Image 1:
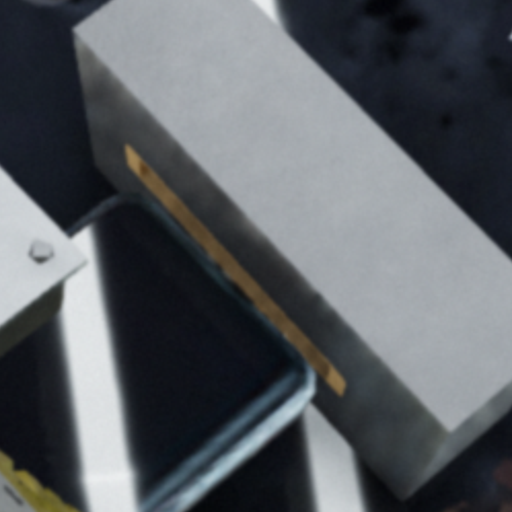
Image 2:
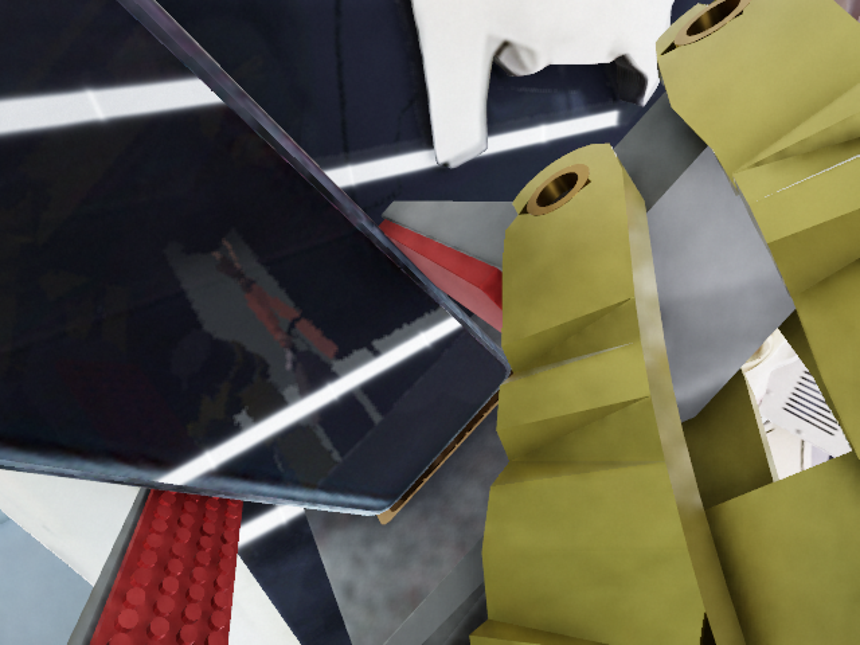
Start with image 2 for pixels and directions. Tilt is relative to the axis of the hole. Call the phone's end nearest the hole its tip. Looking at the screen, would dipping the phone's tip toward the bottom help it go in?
Yes
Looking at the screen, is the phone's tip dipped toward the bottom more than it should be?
No
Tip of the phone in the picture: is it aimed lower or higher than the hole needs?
higher
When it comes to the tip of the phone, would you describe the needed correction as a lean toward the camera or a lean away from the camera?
Toward
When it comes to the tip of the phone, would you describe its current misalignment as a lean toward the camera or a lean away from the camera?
Away
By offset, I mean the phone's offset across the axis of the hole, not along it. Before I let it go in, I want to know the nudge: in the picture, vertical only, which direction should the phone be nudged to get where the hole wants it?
Up
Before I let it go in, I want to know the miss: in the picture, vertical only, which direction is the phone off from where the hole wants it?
Down
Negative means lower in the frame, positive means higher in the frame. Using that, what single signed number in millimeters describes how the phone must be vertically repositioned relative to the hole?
+3 mm
